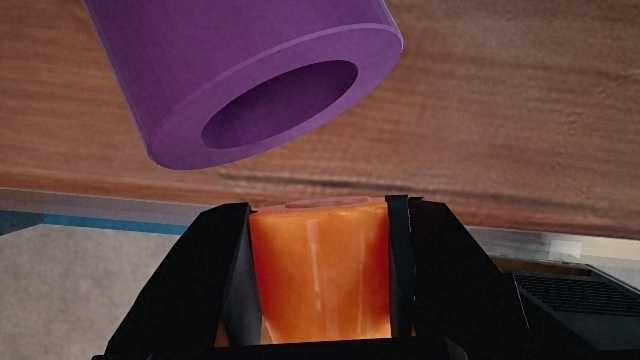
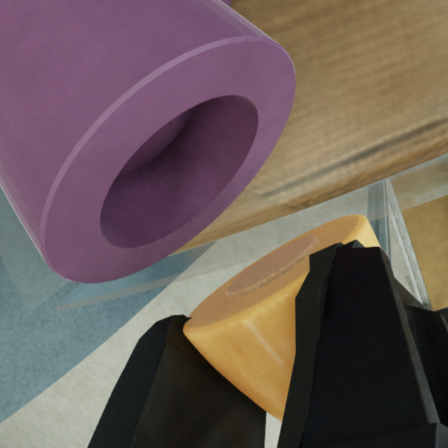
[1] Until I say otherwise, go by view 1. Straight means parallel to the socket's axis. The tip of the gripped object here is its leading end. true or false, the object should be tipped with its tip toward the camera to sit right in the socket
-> false
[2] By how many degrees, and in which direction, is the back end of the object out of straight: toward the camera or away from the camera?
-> 11°, away from the camera
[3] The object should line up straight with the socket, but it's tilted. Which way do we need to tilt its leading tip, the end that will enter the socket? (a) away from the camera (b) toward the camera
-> a
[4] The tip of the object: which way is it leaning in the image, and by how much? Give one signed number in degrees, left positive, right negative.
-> -21°
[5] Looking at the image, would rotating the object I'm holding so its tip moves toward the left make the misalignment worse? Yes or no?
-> No
